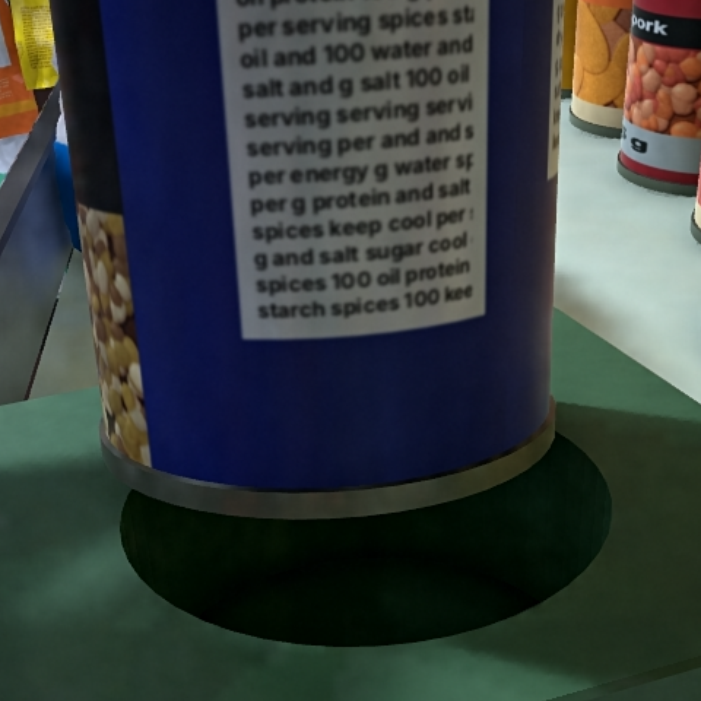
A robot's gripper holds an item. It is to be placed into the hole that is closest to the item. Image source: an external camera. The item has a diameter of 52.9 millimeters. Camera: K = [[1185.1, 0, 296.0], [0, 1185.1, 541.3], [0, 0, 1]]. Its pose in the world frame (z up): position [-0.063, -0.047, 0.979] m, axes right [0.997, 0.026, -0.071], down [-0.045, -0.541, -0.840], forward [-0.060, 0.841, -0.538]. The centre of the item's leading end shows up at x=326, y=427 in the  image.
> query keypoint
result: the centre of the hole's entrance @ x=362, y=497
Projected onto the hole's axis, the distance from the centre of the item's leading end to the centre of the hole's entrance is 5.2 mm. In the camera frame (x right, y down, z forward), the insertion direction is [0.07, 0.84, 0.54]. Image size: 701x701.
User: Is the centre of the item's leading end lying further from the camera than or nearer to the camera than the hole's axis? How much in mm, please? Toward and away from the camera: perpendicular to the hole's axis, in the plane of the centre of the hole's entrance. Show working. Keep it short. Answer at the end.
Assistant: Lower end at x=326, y=427, hole at x=362, y=497
Gap along the axis ≈ 5.2 mm
Pushed straight in, it lands at x=328, y=465
Its miss has a component of 33.4 px further from the camera
Scale that way ≈ 4.22 px/mm
Offset = 33.4 / 4.22 = 7.9 mm
Answer: 7.9 mm further

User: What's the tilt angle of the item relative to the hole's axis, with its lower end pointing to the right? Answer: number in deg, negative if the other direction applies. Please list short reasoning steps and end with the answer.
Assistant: Lower end at x=326, y=427
30 mm back along its center line: x=314, y=164
If it were straight, that would be at x=310, y=172
The difference has a component of 3.9 px to the right
At about 9.41 px/mm, that's 3.9 / 9.41 = 0.4 mm
Its top leans asin(0.4 / 30) = 1° that way, so its lower end points to the left
Answer: -1

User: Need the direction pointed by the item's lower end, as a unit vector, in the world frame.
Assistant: [-0.01, -0.13, -0.99]

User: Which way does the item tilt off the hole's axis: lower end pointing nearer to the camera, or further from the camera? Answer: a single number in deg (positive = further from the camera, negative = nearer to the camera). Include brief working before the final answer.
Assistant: Lower end at x=326, y=427
30 mm back along its center line: x=314, y=164
If it were straight, that would be at x=310, y=172
The difference has a component of 10.2 px further from the camera
At about 2.59 px/mm, that's 10.2 / 2.59 = 3.9 mm
Its top leans asin(3.9 / 30) = 7° that way, so its lower end points nearer to the camera
Answer: -7

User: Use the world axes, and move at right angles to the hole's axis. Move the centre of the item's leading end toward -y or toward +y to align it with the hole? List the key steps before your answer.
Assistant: Move to the right ≈ 3.7 mm, along [1.00, 0.02, 0.00]
Move further from the camera ≈ -7.9 mm, along [-0.02, 1.00, 0.00]
y: 3.7 × 0.02 + -7.9 × 1.0 = -7.8 mm
Answer: -y

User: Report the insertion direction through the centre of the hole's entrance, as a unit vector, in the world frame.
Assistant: [0.00, 0.00, -1.00]

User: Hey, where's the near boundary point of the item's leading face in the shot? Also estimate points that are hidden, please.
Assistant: x=328, y=518

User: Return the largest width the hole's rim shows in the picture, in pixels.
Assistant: 491

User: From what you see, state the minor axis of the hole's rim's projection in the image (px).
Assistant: 255

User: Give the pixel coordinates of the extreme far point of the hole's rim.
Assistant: x=353, y=392

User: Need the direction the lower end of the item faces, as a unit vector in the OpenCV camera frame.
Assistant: [0.06, 0.90, 0.42]

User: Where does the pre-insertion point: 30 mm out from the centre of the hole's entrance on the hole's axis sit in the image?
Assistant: x=350, y=243

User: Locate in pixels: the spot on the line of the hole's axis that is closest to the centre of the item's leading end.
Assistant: x=360, y=457
